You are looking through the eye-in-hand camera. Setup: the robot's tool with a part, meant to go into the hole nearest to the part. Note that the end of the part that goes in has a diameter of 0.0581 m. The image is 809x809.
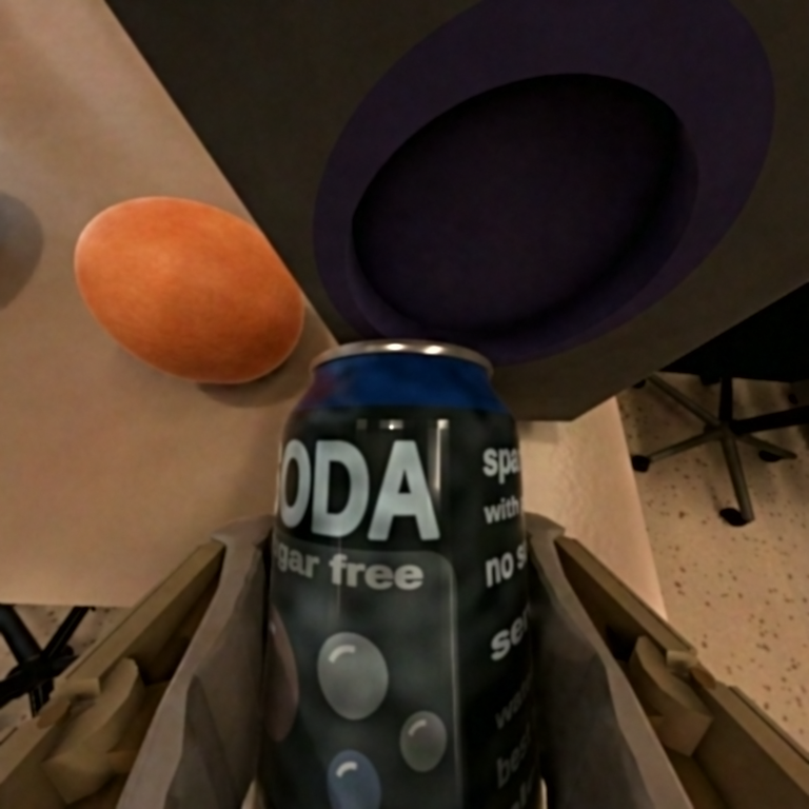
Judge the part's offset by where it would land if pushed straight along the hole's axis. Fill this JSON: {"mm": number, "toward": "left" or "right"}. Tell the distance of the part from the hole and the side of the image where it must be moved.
{"mm": 22, "toward": "right"}
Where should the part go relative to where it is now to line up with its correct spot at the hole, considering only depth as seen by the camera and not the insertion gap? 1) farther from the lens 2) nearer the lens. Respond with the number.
2
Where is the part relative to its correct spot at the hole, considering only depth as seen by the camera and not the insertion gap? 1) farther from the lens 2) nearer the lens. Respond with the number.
1
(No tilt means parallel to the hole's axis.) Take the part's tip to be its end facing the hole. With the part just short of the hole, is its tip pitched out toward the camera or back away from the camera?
Out toward the camera
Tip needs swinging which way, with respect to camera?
Away from the camera.
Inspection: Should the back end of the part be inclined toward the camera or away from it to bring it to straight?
The back end should be inclined 10° toward the camera.
